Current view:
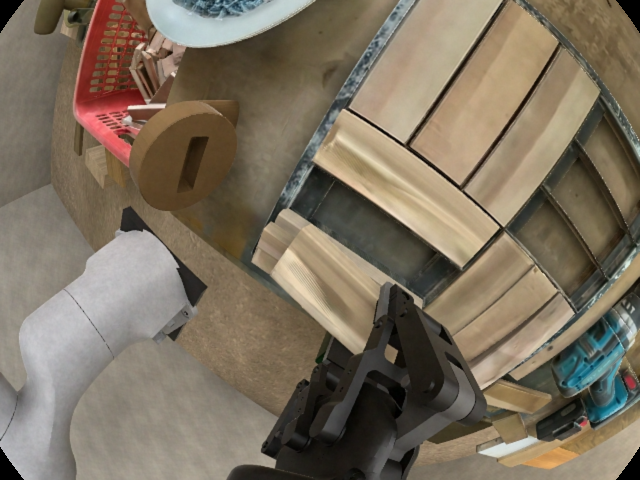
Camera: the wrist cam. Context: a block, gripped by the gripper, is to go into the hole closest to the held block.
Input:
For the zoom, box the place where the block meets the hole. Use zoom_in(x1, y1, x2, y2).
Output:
zoom_in(70, 110, 400, 440)
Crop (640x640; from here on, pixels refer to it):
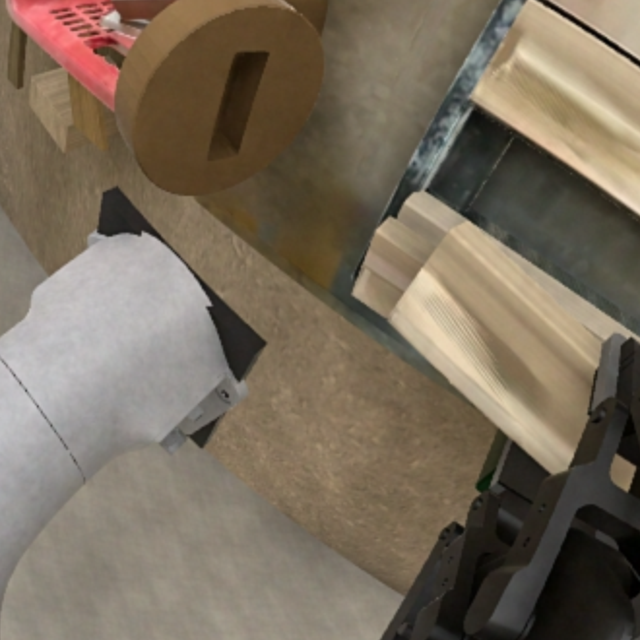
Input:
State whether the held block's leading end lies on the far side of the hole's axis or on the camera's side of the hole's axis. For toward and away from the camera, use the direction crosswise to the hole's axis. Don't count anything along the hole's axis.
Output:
Far side
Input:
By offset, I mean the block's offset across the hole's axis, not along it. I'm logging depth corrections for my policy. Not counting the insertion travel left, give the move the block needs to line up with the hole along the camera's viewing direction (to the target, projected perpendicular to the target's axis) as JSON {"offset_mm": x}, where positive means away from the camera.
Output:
{"offset_mm": -25.4}
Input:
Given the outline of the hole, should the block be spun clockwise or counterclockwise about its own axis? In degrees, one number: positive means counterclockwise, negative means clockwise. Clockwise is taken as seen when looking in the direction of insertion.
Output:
4
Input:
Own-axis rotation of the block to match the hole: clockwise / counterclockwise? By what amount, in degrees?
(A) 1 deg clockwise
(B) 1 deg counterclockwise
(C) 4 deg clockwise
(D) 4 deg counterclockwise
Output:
D
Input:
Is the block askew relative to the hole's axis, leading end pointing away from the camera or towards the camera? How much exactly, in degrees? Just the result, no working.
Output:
Towards, 4 deg
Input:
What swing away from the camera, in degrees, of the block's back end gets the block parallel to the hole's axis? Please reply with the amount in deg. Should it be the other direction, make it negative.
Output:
-4
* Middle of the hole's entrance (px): (235, 107)
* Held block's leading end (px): (425, 271)
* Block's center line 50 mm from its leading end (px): (529, 370)
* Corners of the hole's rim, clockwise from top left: (235, 51), (270, 51), (237, 156), (205, 162)
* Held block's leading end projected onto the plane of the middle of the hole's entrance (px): (277, 123)
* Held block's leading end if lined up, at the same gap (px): (390, 273)
